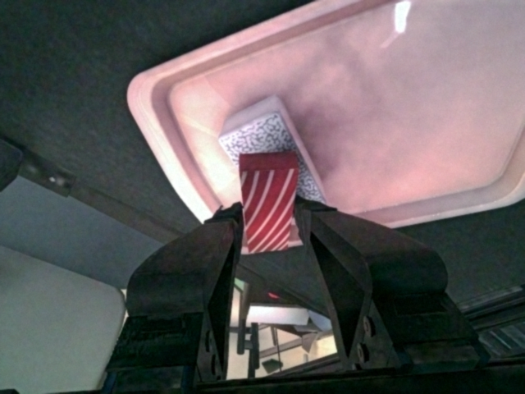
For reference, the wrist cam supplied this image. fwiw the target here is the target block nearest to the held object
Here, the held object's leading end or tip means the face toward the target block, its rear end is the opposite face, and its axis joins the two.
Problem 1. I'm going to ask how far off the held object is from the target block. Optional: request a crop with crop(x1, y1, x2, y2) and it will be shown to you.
crop(140, 40, 380, 280)
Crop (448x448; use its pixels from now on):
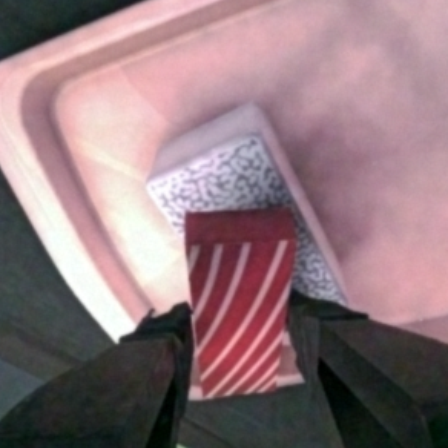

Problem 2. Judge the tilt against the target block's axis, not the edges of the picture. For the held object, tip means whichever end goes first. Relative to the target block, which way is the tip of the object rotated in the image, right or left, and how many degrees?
Left, 5 degrees

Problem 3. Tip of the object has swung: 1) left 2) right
1

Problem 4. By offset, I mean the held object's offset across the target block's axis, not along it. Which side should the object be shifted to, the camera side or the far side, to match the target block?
The camera side, 5.3 mm.

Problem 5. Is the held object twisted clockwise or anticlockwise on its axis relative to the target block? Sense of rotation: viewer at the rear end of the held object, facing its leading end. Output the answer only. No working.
Clockwise

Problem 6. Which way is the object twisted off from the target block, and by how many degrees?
Clockwise, 27°

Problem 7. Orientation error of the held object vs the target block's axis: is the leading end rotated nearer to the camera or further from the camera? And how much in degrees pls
13 deg nearer

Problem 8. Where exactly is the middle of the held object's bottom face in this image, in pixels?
(236, 302)

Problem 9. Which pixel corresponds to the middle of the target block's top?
(254, 256)

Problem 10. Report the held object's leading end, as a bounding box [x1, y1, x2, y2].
[184, 203, 290, 366]

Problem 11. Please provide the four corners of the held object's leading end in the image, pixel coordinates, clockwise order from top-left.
(184, 208), (290, 203), (271, 362), (201, 366)

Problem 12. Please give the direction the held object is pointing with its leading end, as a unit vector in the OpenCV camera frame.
[-0.06, -0.81, 0.59]

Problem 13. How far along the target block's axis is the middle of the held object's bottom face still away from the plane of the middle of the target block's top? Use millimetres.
15.1 mm

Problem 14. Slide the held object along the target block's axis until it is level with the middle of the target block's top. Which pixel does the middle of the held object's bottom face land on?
(238, 269)
